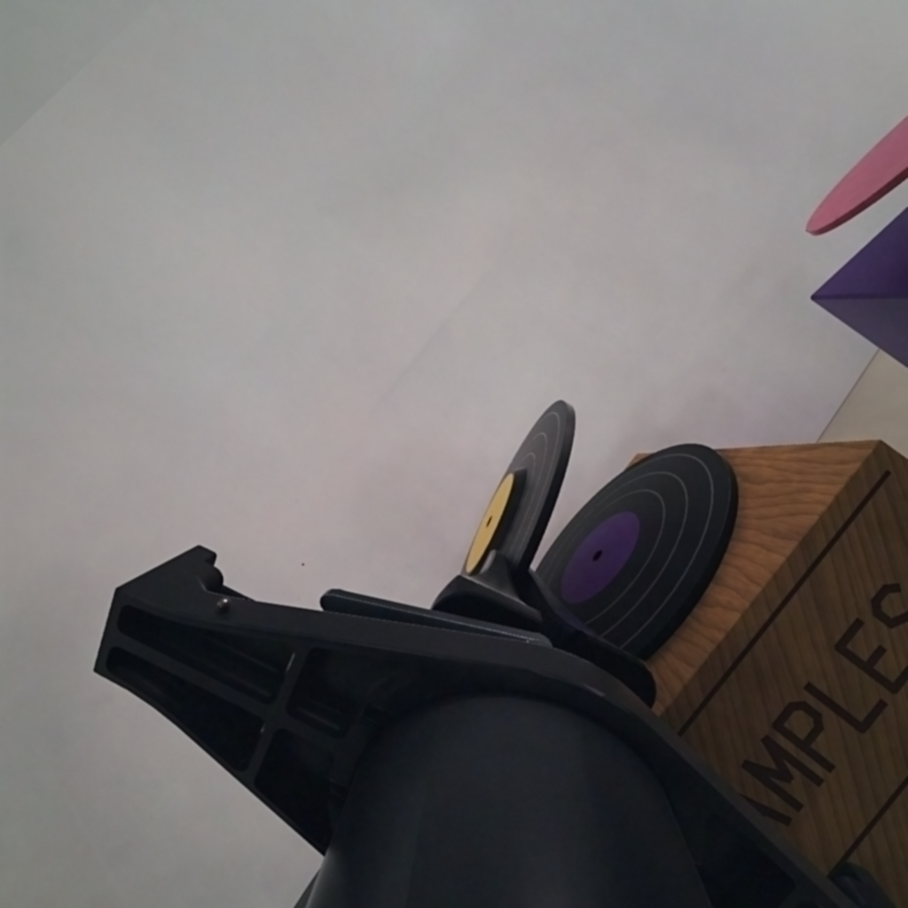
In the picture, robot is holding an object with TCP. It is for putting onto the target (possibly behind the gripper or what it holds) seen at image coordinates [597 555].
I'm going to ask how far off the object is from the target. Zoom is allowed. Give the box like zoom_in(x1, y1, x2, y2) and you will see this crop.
zoom_in(368, 368, 908, 908)
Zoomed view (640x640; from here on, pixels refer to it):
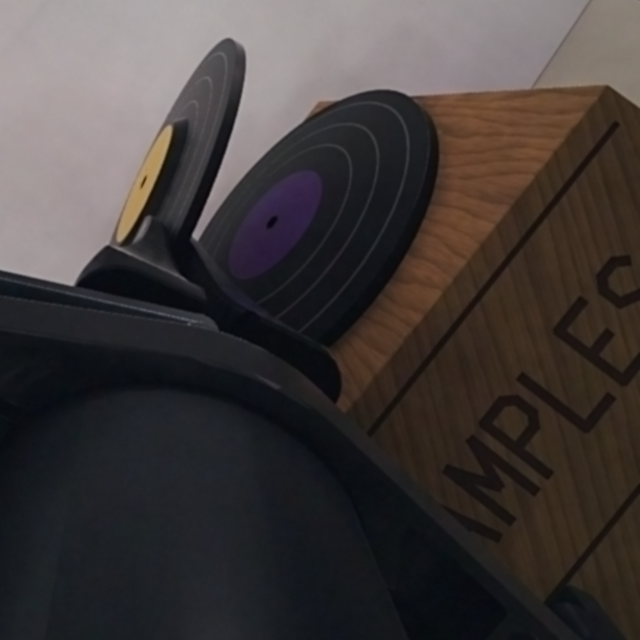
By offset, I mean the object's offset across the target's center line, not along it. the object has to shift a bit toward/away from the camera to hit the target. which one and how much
toward, 5.4 mm
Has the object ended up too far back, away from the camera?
Yes
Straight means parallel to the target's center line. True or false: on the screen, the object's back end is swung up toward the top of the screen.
False
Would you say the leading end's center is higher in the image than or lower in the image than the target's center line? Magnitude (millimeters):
Lower, 19.5 mm
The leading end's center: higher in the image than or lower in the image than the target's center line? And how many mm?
Lower, 19.5 mm
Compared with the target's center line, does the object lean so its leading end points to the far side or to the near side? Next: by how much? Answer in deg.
Far side, 1 degree
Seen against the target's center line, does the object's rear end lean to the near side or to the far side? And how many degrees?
Near side, 1 degree
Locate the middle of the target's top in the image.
(271, 222)
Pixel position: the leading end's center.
(161, 190)
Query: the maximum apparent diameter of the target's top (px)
366 px
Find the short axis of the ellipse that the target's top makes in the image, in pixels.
165 px
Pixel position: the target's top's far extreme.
(227, 195)
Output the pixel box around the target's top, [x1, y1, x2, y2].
[166, 90, 427, 391]
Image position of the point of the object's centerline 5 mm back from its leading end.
(151, 185)
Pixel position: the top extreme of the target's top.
(373, 89)
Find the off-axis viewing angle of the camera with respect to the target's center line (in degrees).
68 degrees
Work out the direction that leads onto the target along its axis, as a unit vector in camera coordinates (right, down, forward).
[0.79, 0.62, -0.05]
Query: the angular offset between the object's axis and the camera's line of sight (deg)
80 degrees
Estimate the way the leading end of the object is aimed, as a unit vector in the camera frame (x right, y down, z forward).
[0.90, 0.43, -0.02]
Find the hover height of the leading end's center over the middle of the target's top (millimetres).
46.2 mm
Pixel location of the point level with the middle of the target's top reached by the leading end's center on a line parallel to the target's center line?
(241, 253)
